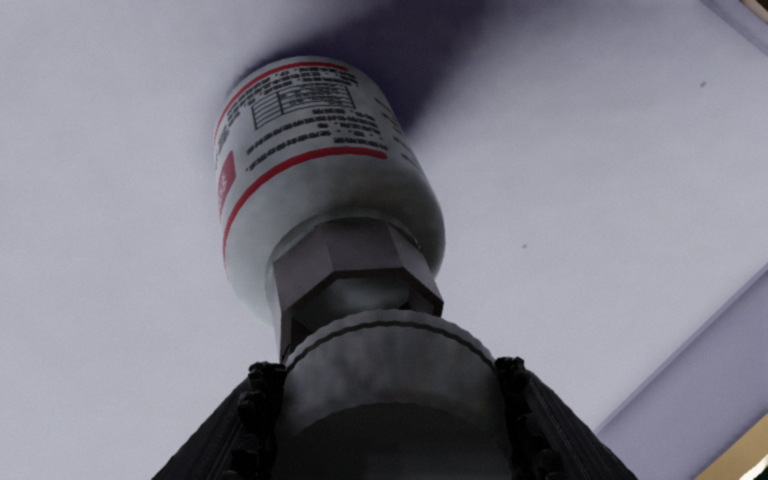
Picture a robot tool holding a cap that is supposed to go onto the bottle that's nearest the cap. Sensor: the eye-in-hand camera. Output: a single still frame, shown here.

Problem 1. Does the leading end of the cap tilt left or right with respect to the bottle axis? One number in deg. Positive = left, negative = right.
-11
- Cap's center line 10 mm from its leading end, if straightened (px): [409, 461]
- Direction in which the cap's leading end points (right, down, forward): [0.00, -0.51, 0.86]

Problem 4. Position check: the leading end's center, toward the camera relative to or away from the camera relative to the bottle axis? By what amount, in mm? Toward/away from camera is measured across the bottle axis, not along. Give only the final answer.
2.2 mm away

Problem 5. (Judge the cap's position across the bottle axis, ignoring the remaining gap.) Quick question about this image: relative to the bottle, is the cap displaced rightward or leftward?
It's displaced rightward.
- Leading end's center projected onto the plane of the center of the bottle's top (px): [373, 341]

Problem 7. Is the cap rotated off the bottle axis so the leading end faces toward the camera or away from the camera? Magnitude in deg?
8° away

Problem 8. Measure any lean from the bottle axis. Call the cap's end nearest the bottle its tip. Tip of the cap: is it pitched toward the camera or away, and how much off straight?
Away, 8°
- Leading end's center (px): [391, 400]
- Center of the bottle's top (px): [361, 333]
